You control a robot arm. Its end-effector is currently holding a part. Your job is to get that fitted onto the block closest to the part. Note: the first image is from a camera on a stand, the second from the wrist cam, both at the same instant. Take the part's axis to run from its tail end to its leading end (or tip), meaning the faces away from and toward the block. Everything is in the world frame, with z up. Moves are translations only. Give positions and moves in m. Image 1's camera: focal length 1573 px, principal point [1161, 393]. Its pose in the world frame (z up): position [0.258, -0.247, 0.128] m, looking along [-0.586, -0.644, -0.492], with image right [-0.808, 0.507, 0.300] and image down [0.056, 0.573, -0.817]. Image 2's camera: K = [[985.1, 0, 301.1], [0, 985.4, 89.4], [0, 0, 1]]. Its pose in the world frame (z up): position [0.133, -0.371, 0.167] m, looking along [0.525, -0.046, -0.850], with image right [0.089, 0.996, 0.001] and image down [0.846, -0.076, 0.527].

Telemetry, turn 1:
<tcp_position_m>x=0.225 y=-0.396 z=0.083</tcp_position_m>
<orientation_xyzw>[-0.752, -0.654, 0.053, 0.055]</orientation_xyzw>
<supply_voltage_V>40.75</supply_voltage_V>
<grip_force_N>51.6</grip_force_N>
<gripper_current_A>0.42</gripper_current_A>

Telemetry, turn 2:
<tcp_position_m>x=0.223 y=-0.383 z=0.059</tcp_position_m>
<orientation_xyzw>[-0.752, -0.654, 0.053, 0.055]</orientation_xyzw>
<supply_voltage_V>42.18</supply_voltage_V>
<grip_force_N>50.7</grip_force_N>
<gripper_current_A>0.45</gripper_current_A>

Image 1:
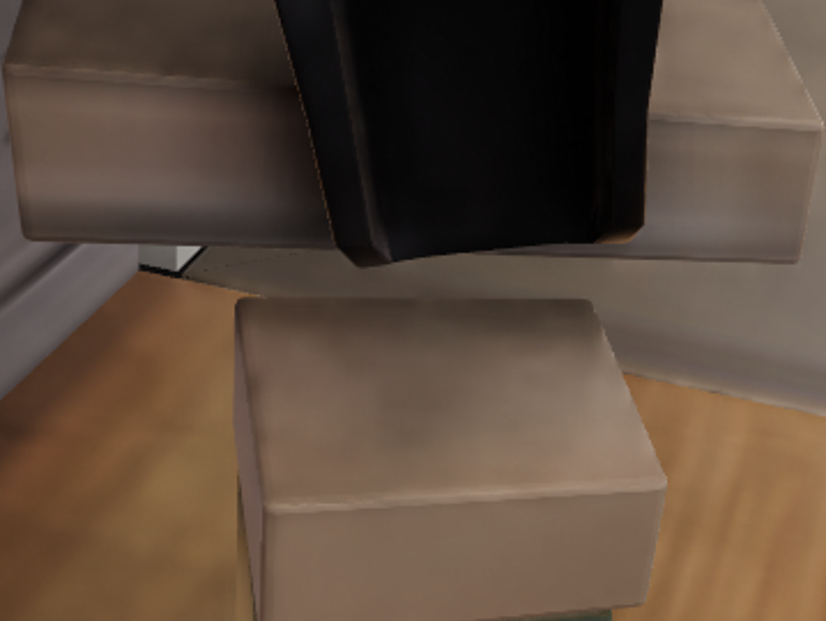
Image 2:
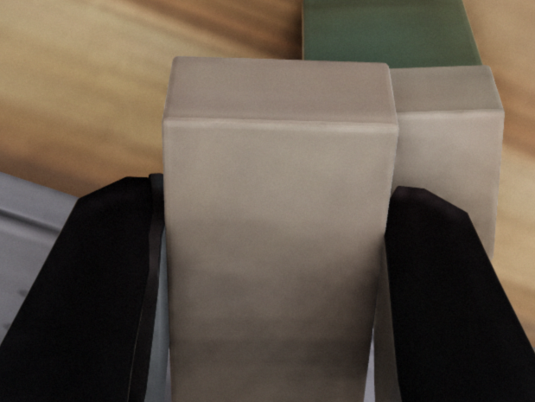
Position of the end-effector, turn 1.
x=0.225 y=-0.396 z=0.083
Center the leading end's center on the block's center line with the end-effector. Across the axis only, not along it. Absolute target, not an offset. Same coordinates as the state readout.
x=0.226 y=-0.363 z=0.059
